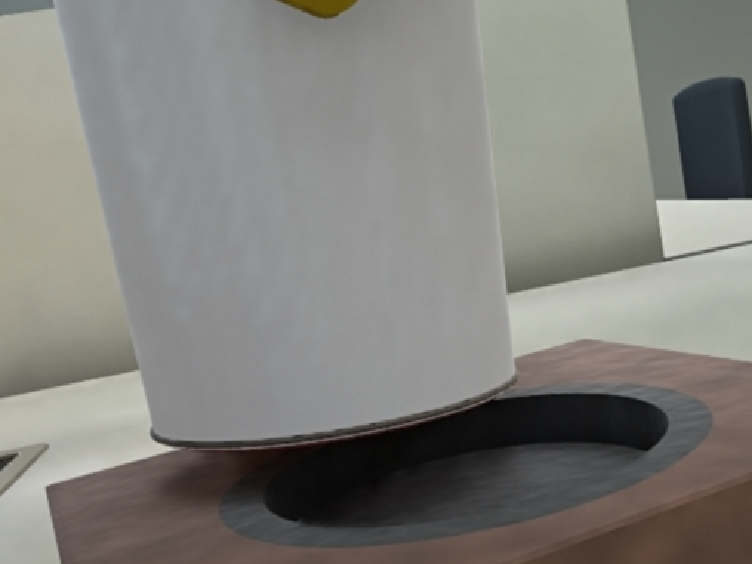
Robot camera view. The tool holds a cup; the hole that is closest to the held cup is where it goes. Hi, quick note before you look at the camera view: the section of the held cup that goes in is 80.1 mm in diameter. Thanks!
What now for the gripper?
Swing the cup's rear end 2.9° to the left, pivoting on its bottom. Shift the cup 24 mm to the right and 27 mm nearer to the camera. Then slide it straight in.
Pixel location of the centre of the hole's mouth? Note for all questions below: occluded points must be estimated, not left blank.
(465, 449)
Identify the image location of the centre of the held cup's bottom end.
(340, 406)
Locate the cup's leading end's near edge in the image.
(337, 444)
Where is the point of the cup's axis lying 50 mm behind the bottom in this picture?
(301, 176)
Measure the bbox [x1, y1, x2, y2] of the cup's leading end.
[153, 369, 519, 455]
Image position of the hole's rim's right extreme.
(659, 408)
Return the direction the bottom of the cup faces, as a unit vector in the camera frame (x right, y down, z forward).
[0.13, 0.97, 0.18]
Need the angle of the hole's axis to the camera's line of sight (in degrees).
74.9°
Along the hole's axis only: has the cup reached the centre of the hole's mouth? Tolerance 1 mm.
No
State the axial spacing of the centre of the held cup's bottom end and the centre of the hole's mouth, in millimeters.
8 mm
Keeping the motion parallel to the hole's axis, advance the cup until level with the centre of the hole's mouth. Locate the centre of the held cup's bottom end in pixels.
(348, 442)
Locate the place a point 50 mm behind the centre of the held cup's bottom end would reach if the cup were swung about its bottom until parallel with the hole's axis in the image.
(289, 178)
